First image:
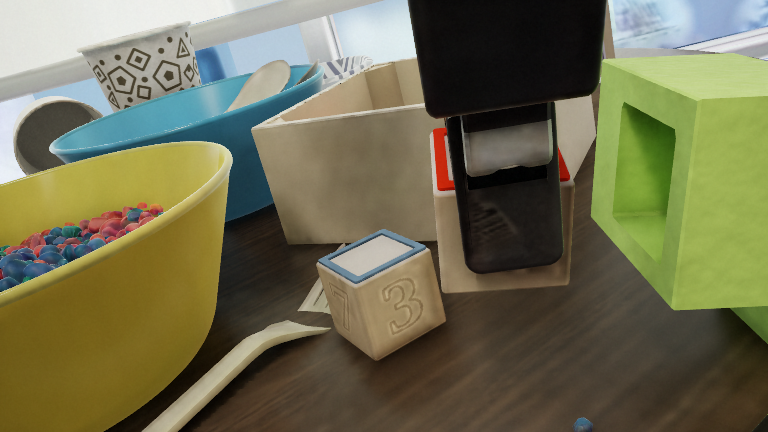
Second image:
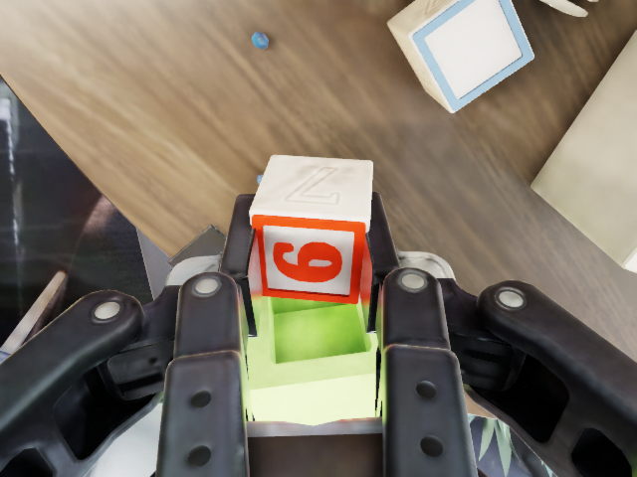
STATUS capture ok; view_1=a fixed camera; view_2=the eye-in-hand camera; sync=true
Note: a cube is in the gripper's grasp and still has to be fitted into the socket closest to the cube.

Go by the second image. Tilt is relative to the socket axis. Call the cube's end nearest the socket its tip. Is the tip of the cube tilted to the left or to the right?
The tip is tilted to the left.
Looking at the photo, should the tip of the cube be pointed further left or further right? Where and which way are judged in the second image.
It should be pointed further right.
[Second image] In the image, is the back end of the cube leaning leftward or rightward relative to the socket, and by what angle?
Rightward, 4°
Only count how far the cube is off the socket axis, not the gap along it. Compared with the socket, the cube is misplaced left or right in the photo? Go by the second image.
Right
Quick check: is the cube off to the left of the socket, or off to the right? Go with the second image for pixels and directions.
It's off to the right.
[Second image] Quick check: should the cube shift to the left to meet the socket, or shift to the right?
It should shift to the left.
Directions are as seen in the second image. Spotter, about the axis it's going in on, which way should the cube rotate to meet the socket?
Counterclockwise
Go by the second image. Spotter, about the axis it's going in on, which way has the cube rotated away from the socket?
Clockwise
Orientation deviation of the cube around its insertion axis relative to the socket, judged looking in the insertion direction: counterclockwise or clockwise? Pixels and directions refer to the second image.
clockwise
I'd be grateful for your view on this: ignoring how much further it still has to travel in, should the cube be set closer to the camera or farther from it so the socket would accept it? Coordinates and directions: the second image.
closer
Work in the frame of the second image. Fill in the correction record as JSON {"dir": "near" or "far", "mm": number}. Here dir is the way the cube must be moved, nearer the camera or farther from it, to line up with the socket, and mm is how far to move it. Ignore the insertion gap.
{"dir": "near", "mm": 4.8}
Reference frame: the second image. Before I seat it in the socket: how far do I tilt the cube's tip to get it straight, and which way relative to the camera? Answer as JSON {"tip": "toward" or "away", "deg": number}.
{"tip": "away", "deg": 4}
